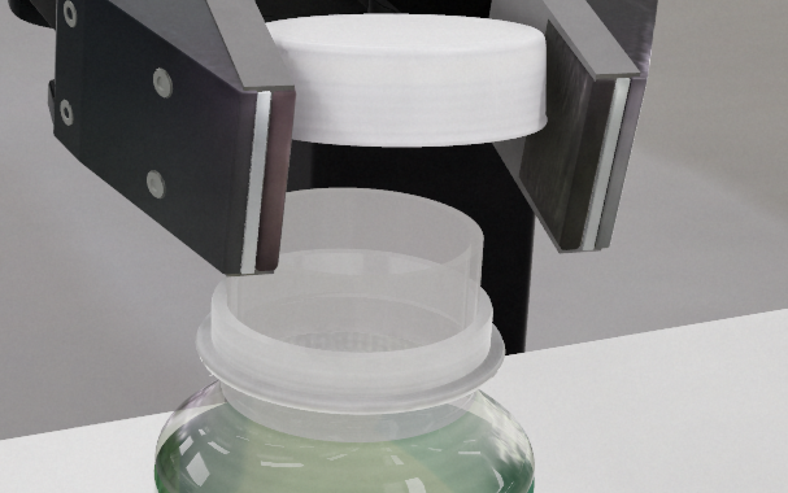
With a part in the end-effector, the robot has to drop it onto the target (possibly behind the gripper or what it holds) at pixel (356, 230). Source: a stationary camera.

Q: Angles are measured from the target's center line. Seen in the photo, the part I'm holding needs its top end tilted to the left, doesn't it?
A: No
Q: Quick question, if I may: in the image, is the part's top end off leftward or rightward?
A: It is off 2° leftward.
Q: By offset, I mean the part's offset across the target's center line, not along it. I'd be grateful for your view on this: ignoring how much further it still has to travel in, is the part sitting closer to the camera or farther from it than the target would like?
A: closer
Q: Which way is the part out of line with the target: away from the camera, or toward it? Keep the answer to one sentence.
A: It is out of line toward the camera.
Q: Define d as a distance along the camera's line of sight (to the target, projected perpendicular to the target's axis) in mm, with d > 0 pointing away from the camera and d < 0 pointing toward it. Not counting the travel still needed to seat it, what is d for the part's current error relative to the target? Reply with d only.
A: -5.4
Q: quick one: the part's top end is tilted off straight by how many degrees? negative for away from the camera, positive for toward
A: -8°
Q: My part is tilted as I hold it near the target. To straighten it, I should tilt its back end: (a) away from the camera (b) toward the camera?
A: b
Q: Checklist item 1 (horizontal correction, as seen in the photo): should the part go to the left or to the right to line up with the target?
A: Left
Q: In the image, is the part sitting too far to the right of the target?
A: Yes
